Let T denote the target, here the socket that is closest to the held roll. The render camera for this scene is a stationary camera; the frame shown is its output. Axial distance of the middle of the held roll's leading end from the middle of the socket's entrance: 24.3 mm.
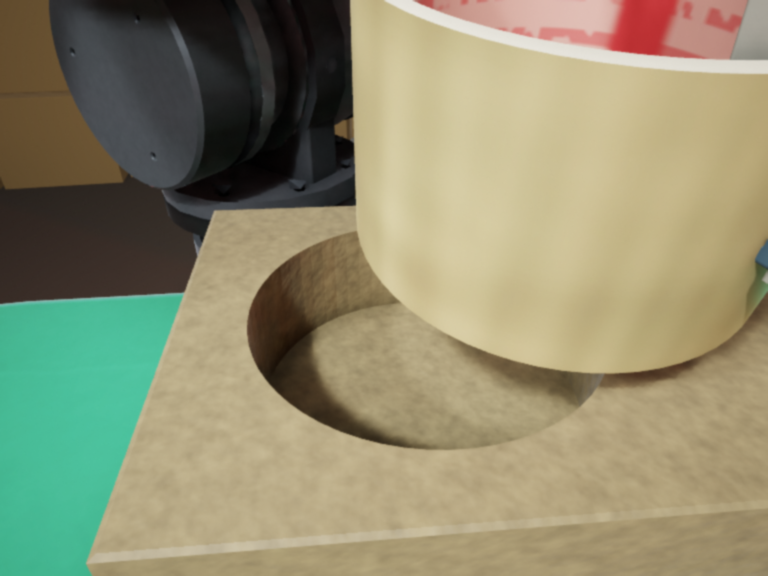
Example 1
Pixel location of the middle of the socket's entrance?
(425, 307)
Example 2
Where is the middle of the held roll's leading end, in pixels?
(547, 219)
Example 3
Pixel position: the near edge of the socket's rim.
(390, 445)
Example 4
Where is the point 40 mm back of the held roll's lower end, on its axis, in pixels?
(602, 20)
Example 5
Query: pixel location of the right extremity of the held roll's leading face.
(753, 247)
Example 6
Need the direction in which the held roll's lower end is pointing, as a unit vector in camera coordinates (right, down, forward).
[-0.01, 0.72, 0.70]
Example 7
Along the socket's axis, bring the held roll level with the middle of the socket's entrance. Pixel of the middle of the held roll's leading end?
(529, 311)
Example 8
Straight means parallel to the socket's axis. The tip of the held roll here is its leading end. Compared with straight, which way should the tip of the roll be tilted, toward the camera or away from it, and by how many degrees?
Toward the camera, 9°
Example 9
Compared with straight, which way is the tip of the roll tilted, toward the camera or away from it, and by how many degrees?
Away from the camera, 9°
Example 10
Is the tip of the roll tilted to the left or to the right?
The tip is tilted to the left.
